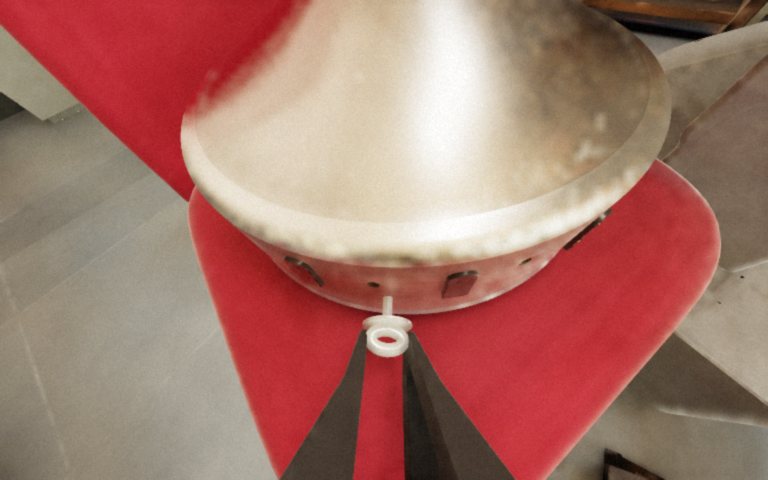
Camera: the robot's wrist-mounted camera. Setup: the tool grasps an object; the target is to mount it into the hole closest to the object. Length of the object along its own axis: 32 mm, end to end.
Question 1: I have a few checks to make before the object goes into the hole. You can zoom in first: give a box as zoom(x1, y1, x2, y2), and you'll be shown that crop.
zoom(330, 260, 430, 360)
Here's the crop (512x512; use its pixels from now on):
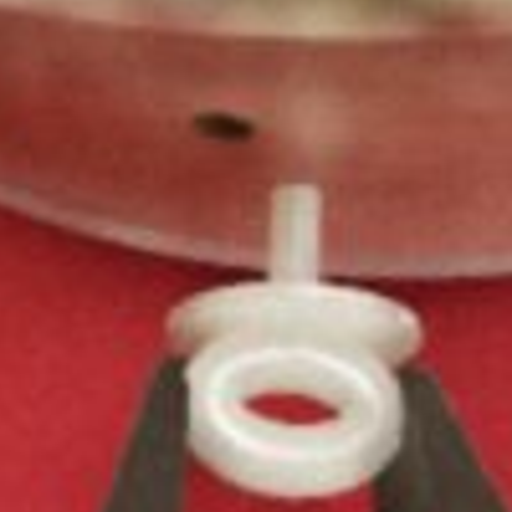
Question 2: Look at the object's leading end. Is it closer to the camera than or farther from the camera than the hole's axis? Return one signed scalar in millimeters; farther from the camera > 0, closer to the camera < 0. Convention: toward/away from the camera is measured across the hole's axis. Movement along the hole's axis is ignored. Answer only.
9
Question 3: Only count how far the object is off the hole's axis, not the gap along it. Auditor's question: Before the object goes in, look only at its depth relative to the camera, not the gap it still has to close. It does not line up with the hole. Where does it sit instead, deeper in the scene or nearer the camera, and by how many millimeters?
Deeper in the scene, 9 mm
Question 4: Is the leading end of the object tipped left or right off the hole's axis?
Left
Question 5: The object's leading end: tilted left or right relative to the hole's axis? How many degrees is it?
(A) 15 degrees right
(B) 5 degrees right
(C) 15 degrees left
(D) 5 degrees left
D
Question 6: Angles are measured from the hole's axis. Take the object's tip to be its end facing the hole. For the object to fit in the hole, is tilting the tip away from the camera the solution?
No
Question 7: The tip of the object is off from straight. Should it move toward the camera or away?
toward
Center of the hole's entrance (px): (223, 128)
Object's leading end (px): (295, 193)
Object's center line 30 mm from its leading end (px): (290, 478)
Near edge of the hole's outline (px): (224, 119)
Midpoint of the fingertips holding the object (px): (284, 393)
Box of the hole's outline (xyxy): [195, 118, 252, 138]
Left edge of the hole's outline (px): (195, 124)
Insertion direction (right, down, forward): [0.13, -0.86, 0.49]
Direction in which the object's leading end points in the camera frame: [0.03, -0.79, 0.61]
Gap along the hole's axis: 4 mm
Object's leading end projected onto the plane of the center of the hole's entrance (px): (299, 163)
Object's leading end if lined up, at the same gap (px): (218, 159)
